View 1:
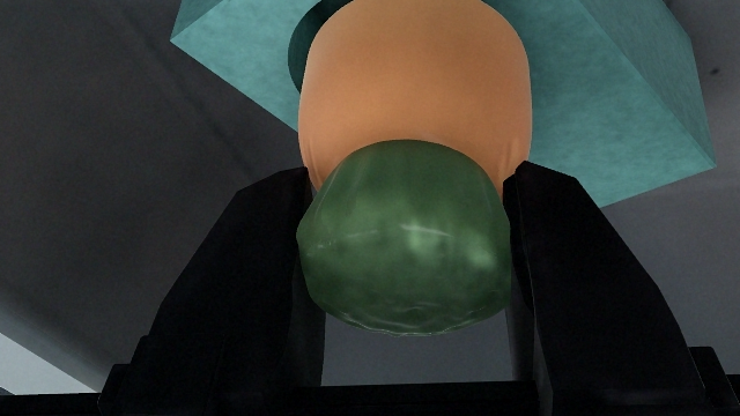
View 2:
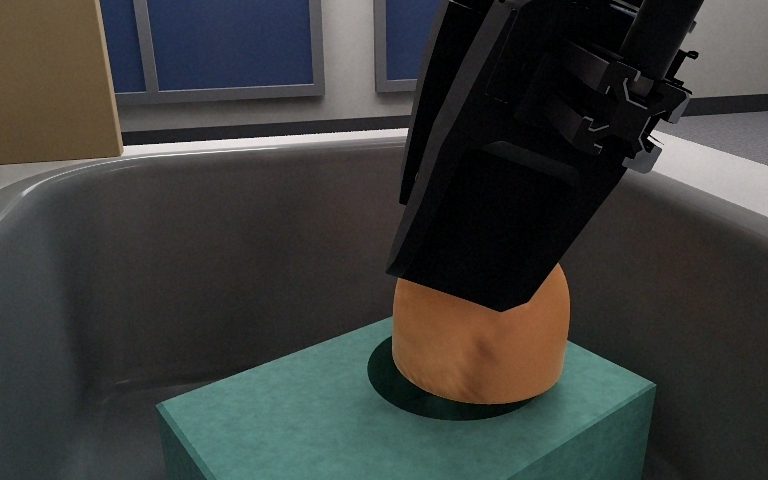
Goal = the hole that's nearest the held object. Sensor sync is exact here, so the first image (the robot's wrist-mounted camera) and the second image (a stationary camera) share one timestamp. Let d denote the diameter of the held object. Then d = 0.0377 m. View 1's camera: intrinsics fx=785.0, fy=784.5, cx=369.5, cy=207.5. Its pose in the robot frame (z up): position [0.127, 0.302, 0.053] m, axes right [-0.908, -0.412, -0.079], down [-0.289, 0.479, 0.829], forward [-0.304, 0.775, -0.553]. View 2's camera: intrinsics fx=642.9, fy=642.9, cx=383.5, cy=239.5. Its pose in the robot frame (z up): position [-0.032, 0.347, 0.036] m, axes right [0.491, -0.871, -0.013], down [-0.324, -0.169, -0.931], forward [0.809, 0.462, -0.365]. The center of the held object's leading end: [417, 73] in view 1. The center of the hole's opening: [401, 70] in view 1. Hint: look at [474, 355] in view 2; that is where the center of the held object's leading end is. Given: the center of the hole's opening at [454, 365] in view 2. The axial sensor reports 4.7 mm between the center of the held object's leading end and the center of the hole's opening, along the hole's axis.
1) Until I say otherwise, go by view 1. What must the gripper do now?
Swing the held object's tail end 3° farther from the camera, pivoting on its leading end. Shift the held object 2.9 mm left and 4.3 mm farther from the camera. Then push it straight in.
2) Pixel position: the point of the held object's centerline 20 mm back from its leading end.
[411, 164]
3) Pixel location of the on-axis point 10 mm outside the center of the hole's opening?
[398, 113]
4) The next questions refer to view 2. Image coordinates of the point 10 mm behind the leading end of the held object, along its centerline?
[478, 315]
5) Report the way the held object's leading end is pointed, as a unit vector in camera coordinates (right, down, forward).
[-0.03, 0.93, 0.37]
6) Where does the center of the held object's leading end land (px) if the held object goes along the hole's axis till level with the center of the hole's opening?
[473, 373]
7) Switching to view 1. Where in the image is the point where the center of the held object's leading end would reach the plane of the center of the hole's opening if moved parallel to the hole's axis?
[419, 53]
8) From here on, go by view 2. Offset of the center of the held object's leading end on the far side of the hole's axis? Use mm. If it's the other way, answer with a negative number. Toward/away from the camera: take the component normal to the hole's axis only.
-2.7
